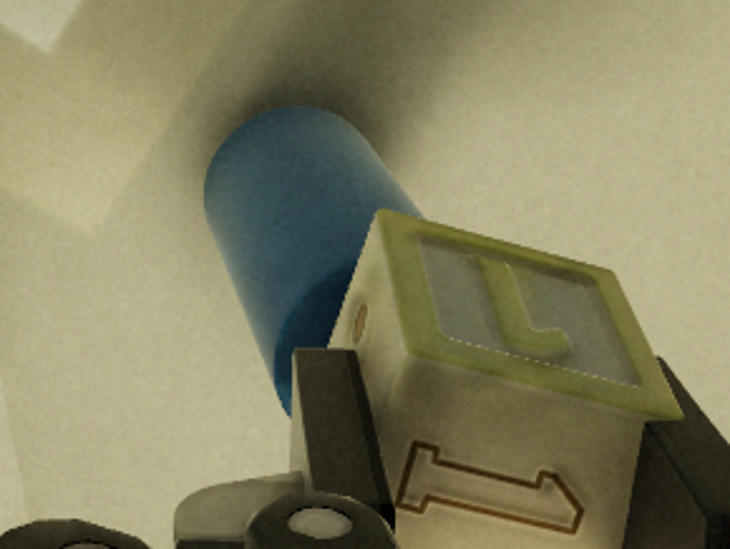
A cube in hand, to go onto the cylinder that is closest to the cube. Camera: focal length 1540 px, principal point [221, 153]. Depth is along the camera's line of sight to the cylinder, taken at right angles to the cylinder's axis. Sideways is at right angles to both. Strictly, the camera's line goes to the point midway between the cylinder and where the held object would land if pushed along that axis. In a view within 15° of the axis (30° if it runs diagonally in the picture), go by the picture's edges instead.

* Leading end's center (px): [454, 347]
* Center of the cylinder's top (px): [387, 360]
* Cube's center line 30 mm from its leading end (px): [500, 504]
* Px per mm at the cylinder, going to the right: 8.0
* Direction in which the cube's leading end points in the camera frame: [-0.02, -0.41, 0.91]
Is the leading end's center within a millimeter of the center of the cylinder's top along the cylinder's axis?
No
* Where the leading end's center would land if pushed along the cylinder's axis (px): [429, 309]
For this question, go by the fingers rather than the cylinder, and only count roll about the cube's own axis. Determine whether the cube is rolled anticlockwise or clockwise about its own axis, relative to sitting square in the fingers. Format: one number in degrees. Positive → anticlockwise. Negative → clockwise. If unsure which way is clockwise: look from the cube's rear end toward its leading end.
-14
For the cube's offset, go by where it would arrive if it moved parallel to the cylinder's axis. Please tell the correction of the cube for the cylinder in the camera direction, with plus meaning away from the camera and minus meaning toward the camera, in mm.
+3 mm
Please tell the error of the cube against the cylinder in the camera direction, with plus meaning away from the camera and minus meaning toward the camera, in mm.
-3 mm
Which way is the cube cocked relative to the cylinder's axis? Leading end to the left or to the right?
Right
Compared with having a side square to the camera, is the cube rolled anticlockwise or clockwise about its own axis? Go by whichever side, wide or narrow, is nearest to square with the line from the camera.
Clockwise
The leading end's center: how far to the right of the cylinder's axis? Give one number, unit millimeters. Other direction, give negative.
8
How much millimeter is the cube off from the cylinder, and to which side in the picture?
8 mm to the right
